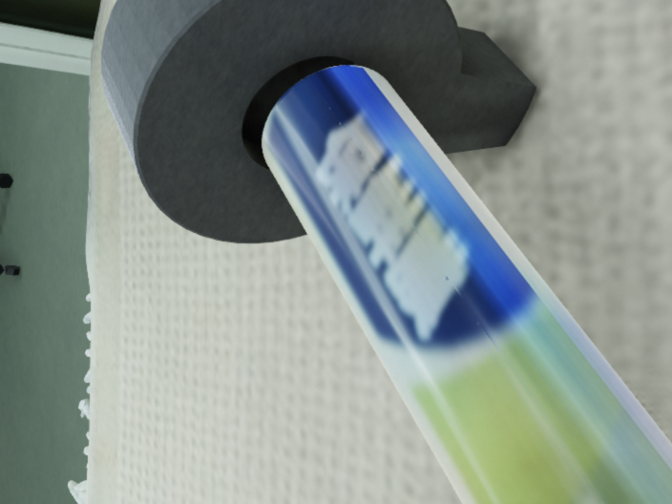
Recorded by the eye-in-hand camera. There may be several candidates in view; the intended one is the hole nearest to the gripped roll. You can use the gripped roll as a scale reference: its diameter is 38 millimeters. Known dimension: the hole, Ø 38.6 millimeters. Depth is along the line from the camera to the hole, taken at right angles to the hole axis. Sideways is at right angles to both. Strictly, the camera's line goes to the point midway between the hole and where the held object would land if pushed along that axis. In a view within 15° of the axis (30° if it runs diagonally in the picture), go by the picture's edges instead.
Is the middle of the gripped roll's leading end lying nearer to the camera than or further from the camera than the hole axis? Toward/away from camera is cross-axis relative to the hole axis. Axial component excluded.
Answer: nearer
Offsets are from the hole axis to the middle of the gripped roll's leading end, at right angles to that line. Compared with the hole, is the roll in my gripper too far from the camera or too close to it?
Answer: It's too close to the camera.
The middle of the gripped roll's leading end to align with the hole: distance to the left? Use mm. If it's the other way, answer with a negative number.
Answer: 3.1
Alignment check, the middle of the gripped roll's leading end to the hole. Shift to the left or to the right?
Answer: left
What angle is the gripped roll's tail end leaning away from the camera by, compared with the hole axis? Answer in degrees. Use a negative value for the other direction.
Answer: -1
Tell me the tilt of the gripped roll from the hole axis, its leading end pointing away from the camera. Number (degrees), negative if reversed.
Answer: 1
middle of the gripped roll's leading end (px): [327, 123]
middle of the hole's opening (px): [309, 117]
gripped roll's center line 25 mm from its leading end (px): [368, 184]
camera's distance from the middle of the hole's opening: 23.5 cm
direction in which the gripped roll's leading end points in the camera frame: [-0.43, -0.67, 0.61]
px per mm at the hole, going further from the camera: 2.6
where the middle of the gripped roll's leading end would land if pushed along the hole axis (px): [314, 103]
